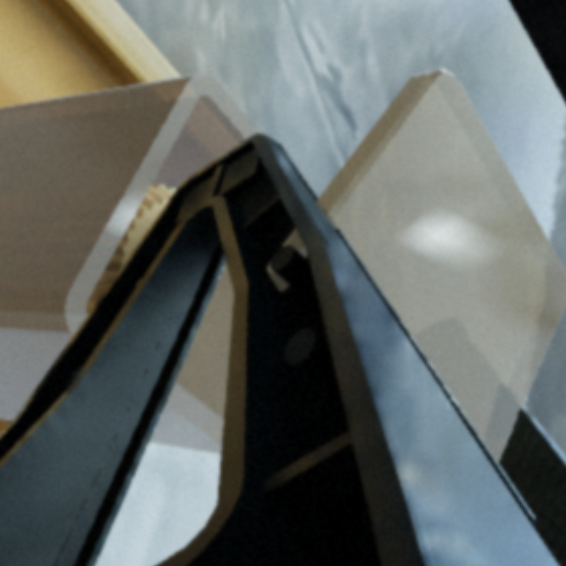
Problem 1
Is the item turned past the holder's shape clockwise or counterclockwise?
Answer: clockwise
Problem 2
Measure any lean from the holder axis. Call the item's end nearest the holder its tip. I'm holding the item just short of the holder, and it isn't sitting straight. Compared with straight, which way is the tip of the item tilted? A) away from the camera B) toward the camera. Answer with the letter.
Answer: A
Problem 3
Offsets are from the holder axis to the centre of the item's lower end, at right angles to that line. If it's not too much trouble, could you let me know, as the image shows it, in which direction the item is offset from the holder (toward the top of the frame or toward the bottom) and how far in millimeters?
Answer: Toward the bottom of the frame, 2.6 mm
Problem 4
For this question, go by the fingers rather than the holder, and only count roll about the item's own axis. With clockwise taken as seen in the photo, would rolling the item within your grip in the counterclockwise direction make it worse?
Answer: No
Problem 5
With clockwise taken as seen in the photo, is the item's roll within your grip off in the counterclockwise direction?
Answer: No
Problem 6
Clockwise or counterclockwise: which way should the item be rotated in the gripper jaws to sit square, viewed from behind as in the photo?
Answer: Counterclockwise
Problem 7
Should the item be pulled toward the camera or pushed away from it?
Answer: pulled
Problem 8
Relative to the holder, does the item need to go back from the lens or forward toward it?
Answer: Forward toward the lens, 3.6 mm.
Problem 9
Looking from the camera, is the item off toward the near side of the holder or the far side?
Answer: Far side
